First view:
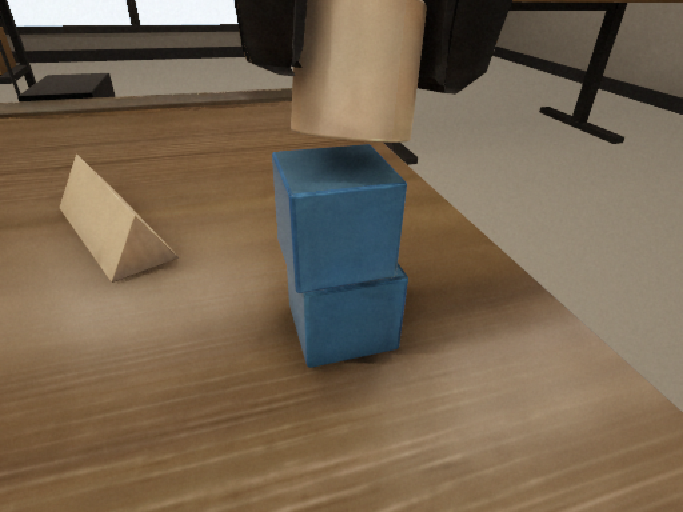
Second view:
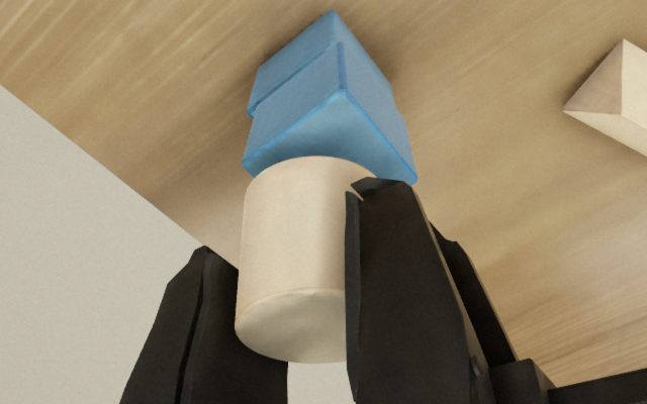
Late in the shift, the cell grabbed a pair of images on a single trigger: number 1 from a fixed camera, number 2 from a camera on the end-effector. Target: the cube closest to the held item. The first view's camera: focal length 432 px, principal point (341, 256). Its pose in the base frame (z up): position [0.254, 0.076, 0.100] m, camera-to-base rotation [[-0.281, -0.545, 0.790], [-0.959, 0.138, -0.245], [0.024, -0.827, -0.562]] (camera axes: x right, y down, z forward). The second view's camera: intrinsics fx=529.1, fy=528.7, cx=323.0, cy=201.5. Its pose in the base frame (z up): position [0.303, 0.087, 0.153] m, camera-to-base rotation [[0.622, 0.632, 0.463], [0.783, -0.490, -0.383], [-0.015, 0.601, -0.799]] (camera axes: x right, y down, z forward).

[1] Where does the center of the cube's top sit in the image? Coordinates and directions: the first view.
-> (335, 166)
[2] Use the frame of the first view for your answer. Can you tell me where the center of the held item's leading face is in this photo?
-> (350, 135)
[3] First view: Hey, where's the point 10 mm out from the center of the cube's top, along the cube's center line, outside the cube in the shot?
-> (335, 126)
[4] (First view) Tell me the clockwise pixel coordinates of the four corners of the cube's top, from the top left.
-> (270, 150), (370, 143), (410, 183), (289, 196)
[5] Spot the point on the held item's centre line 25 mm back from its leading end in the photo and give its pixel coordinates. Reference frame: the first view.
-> (360, 21)
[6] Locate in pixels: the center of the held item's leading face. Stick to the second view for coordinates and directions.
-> (315, 202)
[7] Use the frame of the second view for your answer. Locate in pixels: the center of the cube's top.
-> (330, 173)
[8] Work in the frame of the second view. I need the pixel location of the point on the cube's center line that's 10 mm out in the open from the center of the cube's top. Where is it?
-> (330, 200)
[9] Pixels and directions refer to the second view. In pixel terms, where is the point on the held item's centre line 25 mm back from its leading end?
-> (318, 311)
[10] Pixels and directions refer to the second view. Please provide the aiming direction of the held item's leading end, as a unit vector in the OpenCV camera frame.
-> [-0.03, -0.78, 0.63]
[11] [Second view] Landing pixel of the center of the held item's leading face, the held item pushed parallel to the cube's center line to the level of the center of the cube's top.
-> (316, 181)
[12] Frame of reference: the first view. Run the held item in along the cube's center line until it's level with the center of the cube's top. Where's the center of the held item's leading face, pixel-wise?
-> (349, 164)
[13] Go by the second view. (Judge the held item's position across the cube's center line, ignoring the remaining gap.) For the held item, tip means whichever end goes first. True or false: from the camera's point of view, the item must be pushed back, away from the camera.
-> False
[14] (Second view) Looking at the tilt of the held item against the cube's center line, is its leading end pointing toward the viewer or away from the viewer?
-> Toward
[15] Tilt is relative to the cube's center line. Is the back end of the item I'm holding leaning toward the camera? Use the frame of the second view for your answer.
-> No.
